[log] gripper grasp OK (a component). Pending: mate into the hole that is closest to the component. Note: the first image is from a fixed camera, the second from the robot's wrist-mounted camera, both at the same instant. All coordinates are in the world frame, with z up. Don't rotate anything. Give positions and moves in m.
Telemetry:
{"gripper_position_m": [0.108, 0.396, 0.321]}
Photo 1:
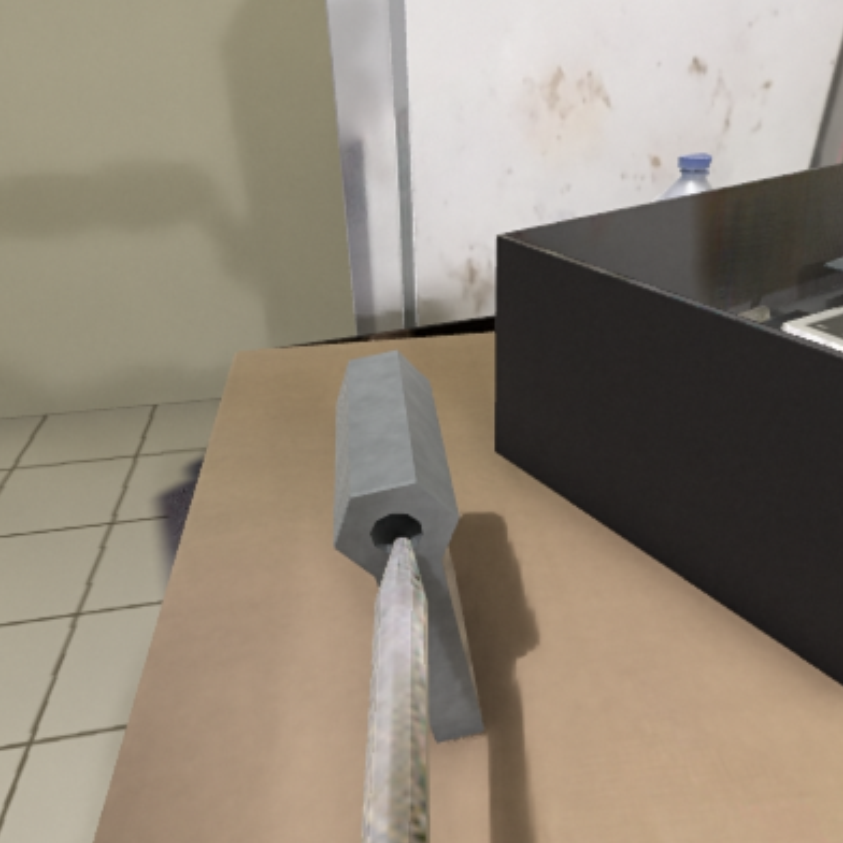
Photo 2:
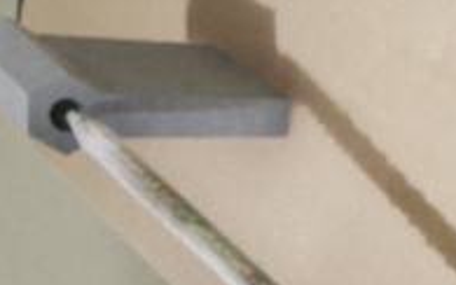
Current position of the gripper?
[0.108, 0.396, 0.321]
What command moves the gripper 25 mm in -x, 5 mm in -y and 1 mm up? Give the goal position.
[0.083, 0.391, 0.322]
